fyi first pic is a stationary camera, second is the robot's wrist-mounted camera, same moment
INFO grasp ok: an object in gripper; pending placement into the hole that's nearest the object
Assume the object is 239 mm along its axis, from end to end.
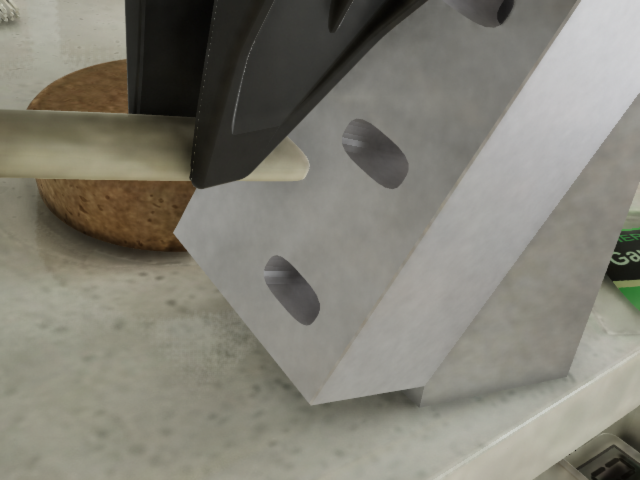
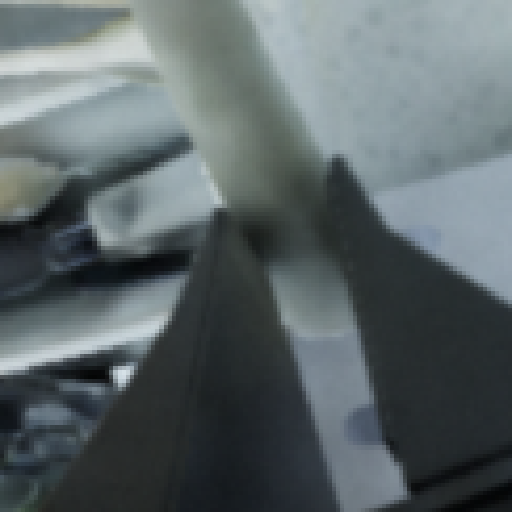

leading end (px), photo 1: (289, 151)
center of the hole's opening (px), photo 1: (374, 153)
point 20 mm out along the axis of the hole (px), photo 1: (317, 141)
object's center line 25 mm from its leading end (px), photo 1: (191, 148)
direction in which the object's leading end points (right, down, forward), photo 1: [0.71, -0.05, 0.70]
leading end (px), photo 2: (347, 324)
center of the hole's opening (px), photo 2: (402, 417)
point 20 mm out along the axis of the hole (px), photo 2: (366, 360)
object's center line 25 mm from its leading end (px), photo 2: (293, 219)
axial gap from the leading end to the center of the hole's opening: 27 mm
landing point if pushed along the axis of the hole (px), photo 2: (397, 405)
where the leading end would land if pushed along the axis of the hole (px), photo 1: (369, 165)

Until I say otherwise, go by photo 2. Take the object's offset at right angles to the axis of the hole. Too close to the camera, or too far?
Too far.

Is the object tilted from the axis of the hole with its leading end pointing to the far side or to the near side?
near side

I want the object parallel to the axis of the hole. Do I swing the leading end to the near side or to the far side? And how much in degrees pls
6° to the far side
